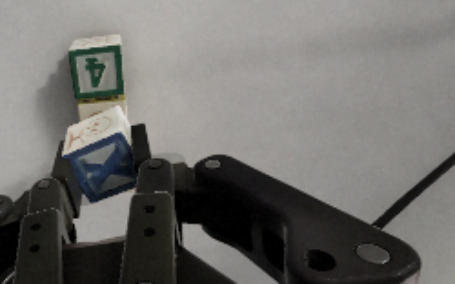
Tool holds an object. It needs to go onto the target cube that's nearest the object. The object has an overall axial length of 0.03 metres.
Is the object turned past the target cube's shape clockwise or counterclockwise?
counterclockwise
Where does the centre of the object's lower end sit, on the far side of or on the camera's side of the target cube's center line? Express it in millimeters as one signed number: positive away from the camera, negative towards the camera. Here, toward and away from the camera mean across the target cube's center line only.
0.1
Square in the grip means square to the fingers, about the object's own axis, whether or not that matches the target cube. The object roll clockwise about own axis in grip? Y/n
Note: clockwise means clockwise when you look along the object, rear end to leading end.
No
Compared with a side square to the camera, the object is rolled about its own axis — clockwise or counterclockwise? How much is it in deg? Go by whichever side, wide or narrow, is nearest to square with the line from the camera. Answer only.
Counterclockwise, 27°
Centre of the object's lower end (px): [105, 138]
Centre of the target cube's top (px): [102, 114]
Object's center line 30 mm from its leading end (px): [104, 170]
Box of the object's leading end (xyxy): [66, 103, 143, 170]
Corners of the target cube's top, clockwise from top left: [76, 104], [125, 99], [128, 123], [79, 128]
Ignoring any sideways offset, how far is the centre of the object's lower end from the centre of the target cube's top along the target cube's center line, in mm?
Can't tell exactly from this far: roughly 28 to 50 mm. A closer look would help.
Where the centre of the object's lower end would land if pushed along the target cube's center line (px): [106, 114]
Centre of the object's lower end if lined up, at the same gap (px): [100, 138]
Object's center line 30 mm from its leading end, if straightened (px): [104, 169]
